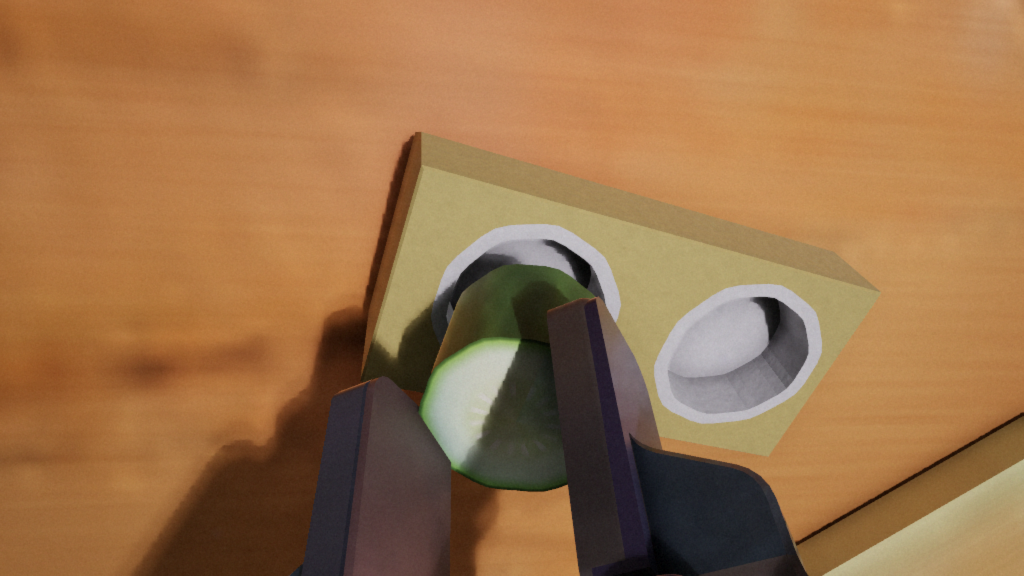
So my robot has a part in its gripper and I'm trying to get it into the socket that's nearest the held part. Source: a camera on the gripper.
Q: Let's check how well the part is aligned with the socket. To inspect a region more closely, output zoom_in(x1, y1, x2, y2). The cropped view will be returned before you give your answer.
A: zoom_in(330, 130, 660, 460)
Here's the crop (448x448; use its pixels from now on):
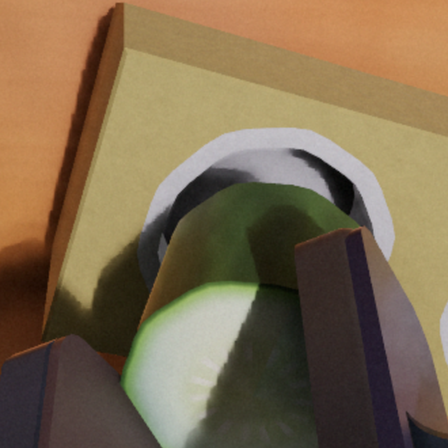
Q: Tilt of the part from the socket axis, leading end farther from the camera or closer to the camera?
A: farther
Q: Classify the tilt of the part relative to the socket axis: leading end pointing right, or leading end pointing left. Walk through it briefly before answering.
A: Leading end at [270, 283]
20 mm back along its center line: [254, 379]
If it were straight, that would be at [295, 382]
The difference has a component of 38.5 px left
At about 8.63 px/mm, that's 38.5 / 8.63 = 4.5 mm
Its tail end leans asin(4.5 / 20) = 13° that way, so its leading end points right
Final answer: right
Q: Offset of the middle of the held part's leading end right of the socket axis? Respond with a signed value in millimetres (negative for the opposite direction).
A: -0.7
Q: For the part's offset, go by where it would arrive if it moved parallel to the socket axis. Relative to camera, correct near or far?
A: Far
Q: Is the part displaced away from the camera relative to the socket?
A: No
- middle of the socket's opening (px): [266, 245]
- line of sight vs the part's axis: 34°
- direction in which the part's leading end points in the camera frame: [0.12, -0.49, 0.87]
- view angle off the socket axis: 34°
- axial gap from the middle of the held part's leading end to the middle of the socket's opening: 13.6 mm
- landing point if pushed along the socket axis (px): [258, 231]
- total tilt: 14°
